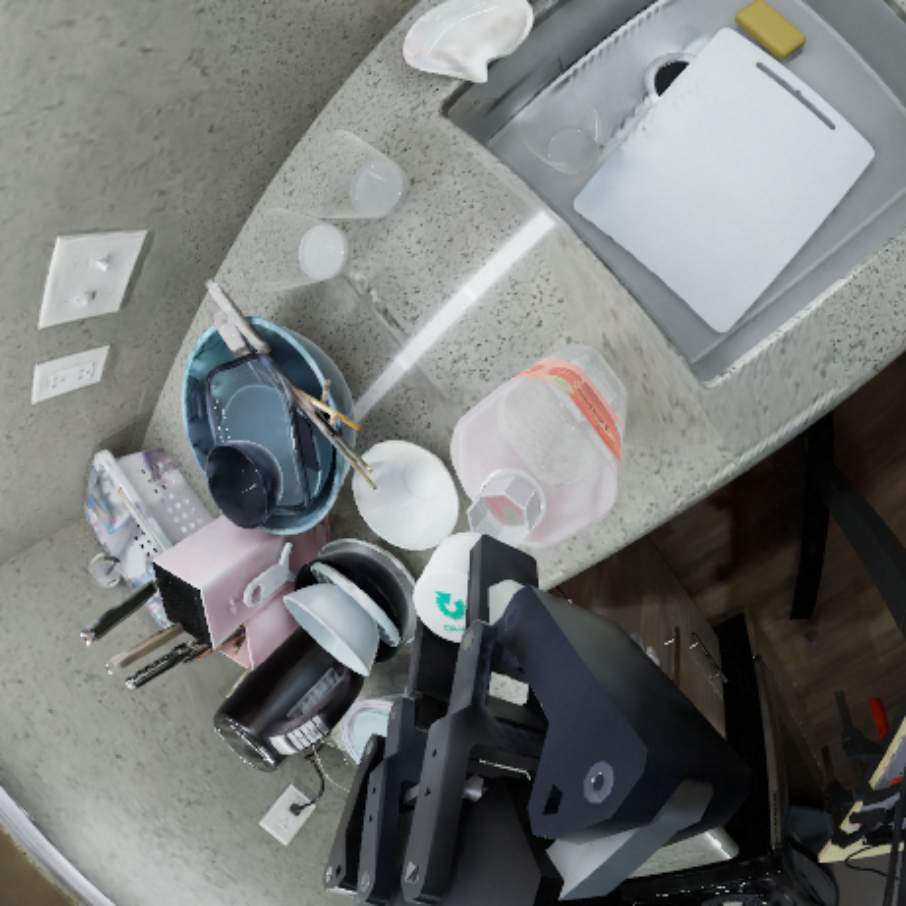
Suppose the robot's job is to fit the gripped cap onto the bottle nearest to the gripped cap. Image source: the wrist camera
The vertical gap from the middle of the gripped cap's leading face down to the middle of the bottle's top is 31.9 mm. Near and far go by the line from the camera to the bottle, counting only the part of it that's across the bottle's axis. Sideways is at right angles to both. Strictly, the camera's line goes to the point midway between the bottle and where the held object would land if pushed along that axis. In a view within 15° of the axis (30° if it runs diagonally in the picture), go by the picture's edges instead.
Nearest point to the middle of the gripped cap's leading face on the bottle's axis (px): [471, 559]
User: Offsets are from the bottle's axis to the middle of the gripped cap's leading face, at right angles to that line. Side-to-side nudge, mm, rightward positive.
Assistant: -3.8 mm
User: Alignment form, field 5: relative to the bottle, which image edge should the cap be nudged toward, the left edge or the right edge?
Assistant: Left edge
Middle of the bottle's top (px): [497, 521]
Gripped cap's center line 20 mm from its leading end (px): [458, 603]
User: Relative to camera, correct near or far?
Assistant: Near
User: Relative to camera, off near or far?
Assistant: Far
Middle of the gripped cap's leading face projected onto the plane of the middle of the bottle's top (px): [501, 532]
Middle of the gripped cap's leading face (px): [476, 571]
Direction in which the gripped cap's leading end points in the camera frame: [0.36, -0.39, 0.85]
